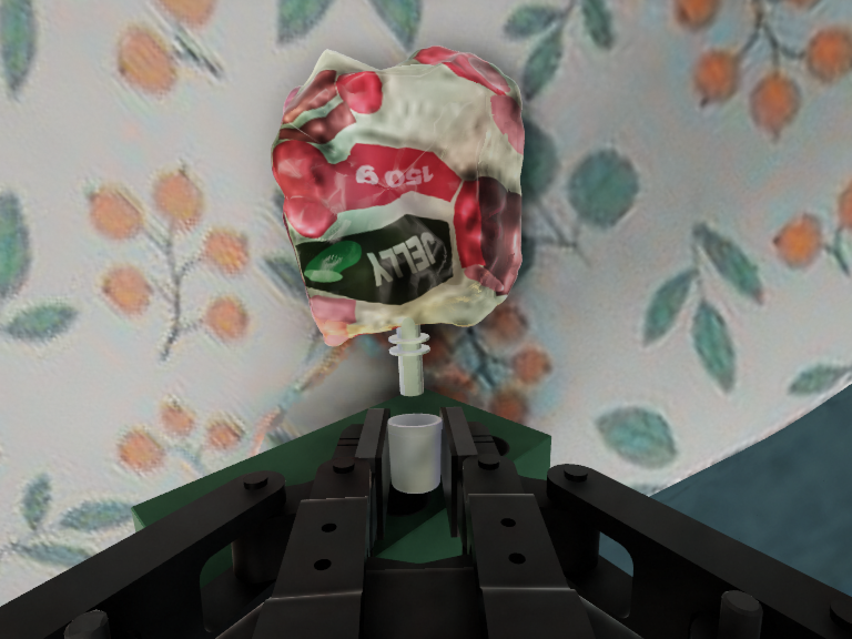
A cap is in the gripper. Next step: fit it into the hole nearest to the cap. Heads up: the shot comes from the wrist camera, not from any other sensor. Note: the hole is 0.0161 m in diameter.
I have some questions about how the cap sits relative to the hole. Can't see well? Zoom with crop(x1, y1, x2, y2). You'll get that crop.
crop(330, 420, 490, 580)
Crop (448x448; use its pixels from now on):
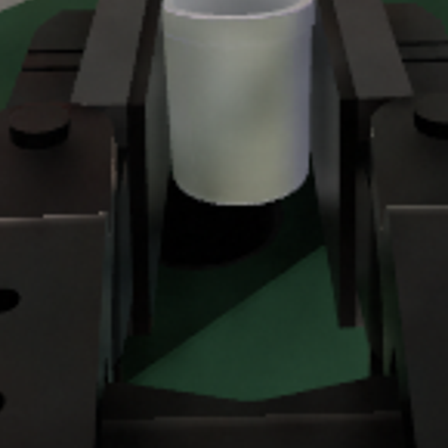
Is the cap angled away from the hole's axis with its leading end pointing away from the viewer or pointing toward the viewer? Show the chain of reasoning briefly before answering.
If it were straight, the cap would be seen about 56° from end-on
It's seen about 69° from end-on
Its rear end leans 69 - 56 = 13° away from the viewer, so its leading end points toward the viewer
Answer: toward
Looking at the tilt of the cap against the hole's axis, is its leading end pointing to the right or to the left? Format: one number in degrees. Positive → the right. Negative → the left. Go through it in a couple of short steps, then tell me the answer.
Leading end at (241,183)
10 mm back along its center line: (239,91)
If it were straight, that would be at (238,100)
The difference has a component of 1.1 px to the right
At about 9.39 px/mm, that's 1.1 / 9.39 = 0.1 mm
Its rear end leans asin(0.1 / 10) = 1° that way, so its leading end points to the left
Answer: -1
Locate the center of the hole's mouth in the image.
(202,216)
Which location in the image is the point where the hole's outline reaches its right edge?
(277,212)
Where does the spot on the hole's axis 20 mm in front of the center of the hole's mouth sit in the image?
(195,46)
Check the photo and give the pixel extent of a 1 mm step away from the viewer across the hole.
5.8
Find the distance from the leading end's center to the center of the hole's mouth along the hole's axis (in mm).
2.7 mm
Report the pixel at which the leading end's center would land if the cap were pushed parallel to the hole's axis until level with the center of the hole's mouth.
(241,205)
